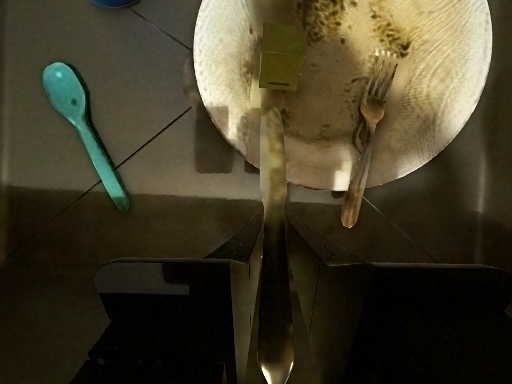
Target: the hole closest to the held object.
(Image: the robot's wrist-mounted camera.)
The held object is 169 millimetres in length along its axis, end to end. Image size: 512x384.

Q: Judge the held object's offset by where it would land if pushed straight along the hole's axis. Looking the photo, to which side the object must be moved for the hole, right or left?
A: Right
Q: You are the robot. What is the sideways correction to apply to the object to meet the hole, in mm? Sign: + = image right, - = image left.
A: +6 mm
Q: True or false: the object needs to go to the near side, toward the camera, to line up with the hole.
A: True
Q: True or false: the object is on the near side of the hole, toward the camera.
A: False
